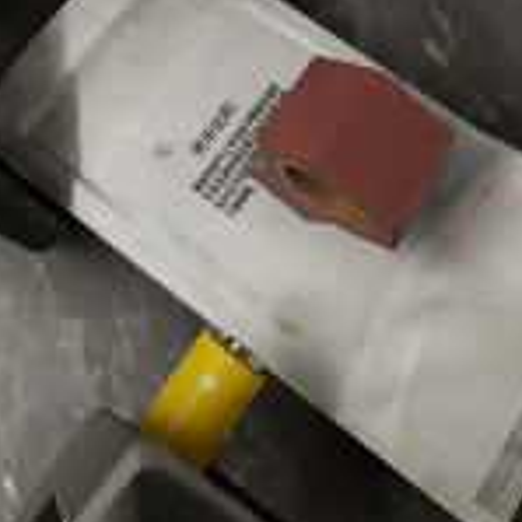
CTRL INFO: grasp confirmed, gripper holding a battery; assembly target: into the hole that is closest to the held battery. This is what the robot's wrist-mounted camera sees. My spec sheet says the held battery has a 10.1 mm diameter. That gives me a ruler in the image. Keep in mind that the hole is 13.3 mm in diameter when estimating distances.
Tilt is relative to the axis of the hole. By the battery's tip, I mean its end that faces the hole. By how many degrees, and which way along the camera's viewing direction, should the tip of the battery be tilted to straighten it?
9° away from the camera
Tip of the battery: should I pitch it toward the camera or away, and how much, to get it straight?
Away, 9°
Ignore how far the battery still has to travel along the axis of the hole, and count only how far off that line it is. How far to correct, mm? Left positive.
2.1 mm
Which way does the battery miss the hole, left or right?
right
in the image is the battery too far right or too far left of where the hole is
too far right
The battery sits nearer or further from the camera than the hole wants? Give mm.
Further, 4.2 mm.
